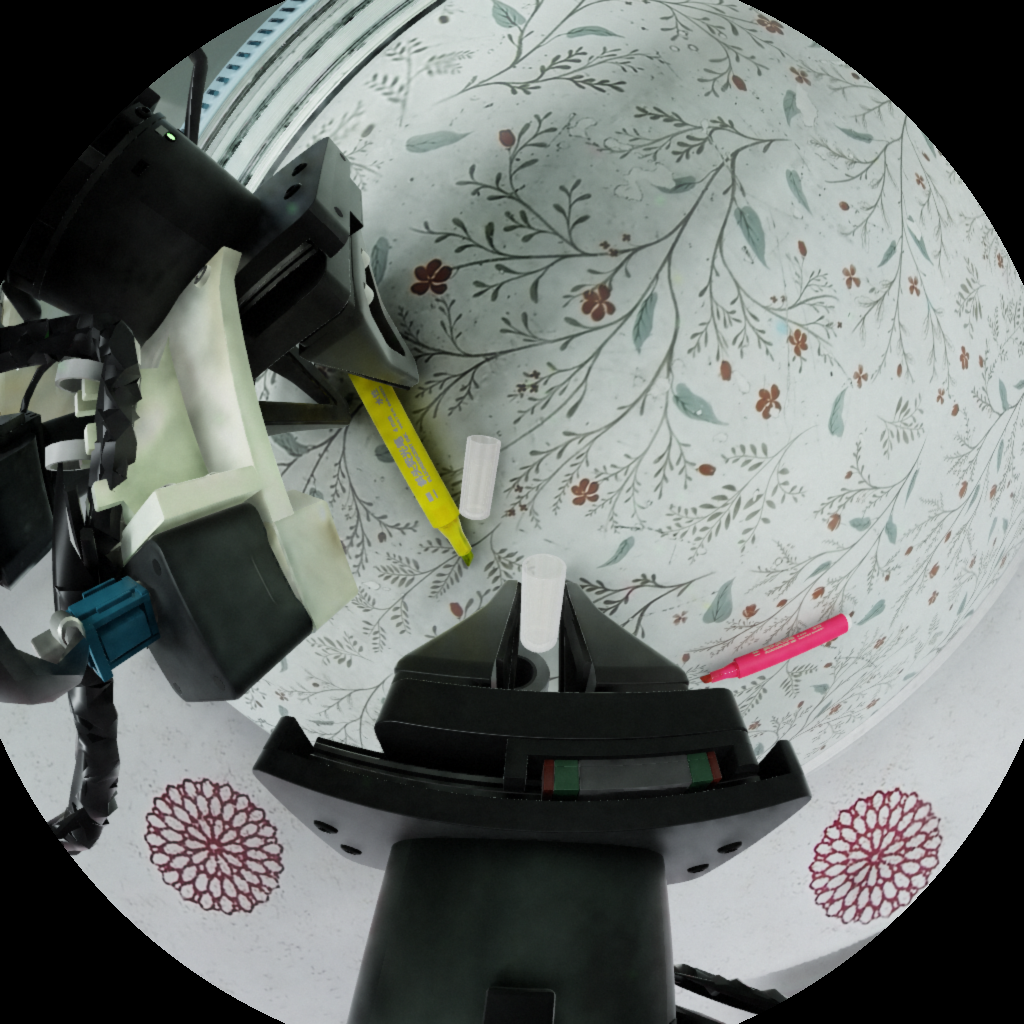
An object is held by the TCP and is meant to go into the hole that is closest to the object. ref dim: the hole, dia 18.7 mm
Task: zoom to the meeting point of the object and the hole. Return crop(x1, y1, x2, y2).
crop(400, 510, 600, 710)
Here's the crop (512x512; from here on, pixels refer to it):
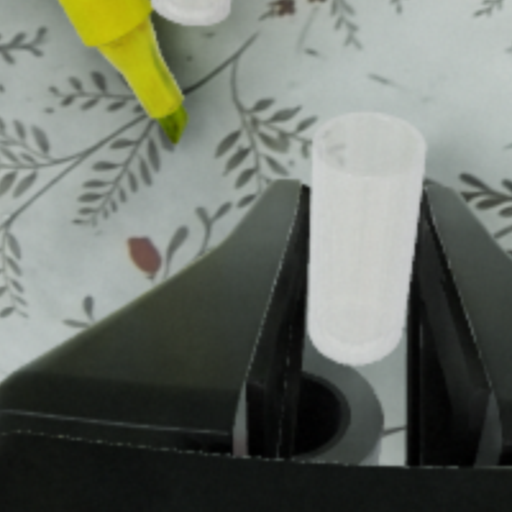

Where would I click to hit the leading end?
(354, 330)

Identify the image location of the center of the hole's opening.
(286, 413)

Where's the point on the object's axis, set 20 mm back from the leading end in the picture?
(362, 235)

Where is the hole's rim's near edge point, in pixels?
(283, 456)

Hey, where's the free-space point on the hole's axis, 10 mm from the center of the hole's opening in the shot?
(287, 374)

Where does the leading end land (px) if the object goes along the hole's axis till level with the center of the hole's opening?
(347, 418)

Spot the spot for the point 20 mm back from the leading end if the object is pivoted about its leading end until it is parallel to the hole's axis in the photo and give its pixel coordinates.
(362, 230)

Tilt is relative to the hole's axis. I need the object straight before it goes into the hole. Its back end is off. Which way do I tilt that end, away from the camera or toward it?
Away from the camera.

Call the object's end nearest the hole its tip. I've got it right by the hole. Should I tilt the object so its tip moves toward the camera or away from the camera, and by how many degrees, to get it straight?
Tip toward the camera, 3°

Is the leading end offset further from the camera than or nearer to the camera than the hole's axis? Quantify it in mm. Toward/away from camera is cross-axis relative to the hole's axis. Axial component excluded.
0.4 mm nearer
